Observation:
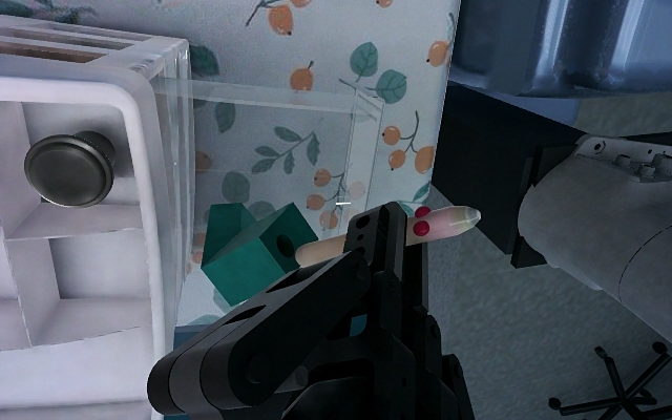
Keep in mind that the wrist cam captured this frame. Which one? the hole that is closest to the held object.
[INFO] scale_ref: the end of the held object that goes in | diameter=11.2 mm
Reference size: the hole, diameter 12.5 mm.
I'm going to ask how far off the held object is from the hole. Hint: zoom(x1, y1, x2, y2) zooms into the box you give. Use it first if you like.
zoom(250, 220, 360, 330)
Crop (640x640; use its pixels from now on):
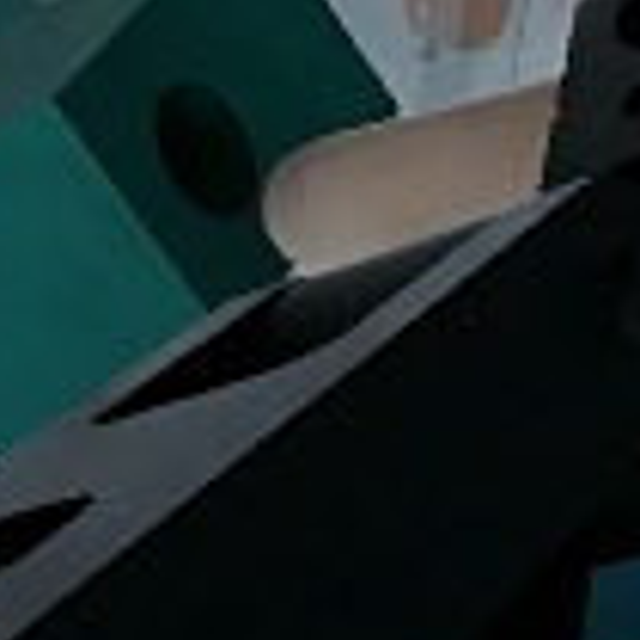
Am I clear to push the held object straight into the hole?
Not yet. Tilt the held object's back end 8° up in the image and 7° farther from the camera, pivoting on its leading end. Shift the held object 0.8 cm up in the image and 0.1 cm closer to the camera. Then push it straight in.
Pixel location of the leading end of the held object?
[280, 216]
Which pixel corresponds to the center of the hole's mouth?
[206, 148]
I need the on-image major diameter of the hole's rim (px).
145
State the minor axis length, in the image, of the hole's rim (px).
88
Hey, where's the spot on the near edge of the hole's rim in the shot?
[164, 167]
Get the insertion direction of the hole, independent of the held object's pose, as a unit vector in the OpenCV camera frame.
[-0.78, 0.40, 0.48]
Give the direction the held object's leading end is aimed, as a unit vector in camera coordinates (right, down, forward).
[-0.77, 0.24, 0.59]
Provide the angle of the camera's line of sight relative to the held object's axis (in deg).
47
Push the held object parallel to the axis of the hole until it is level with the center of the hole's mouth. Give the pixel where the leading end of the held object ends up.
[252, 230]
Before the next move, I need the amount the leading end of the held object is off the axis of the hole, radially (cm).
0.8
